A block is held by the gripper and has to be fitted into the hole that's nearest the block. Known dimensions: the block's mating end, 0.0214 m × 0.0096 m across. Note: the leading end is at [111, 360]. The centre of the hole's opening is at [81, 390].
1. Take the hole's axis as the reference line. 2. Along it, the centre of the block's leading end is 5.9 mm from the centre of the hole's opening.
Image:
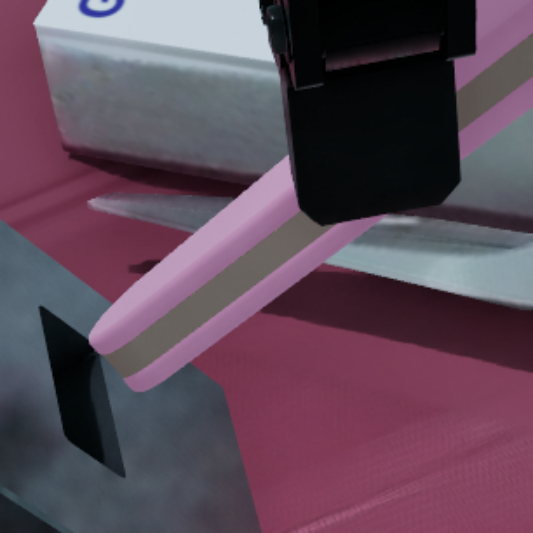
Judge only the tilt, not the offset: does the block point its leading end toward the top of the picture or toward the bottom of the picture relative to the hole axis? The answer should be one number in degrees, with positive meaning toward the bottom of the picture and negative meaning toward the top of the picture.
4
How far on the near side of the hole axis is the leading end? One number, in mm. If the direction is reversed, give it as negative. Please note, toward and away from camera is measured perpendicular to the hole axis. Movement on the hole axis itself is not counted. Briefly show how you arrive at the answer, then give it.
Leading end at [111, 360], hole at [81, 390]
Gap along the axis ≈ 5.9 mm
Pushed straight in, it lands at [76, 384]
Its miss has a component of 1.0 px to the near side
Scale that way ≈ 2.99 px/mm
Offset = 1.0 / 2.99 = 0.3 mm
Final answer: 0.3
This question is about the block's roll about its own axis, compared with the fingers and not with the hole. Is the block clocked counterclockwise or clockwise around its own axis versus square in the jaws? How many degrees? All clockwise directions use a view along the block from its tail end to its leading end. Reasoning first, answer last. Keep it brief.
Across its leading end, its midline runs from [86, 333] to [136, 387]
Square in the fingers, that would run from [85, 339] to [137, 381]
So it's rolled about 19° clockwise
Final answer: clockwise, 19 degrees
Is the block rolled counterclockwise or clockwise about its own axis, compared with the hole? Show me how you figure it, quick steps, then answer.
Across its leading end, its midline runs from [86, 333] to [136, 387]
Matched to the hole, that would run from [86, 344] to [136, 376]
So it's rolled about 31° clockwise
Final answer: clockwise
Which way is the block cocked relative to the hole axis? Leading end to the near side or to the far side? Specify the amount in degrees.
far side, 1 degree
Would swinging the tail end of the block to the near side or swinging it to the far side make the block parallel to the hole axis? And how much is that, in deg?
far side, 1 degree
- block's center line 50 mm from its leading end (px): [421, 115]
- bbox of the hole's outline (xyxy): [37, 302, 127, 481]
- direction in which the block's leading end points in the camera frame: [-0.67, 0.54, 0.51]
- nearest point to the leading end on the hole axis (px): [117, 366]
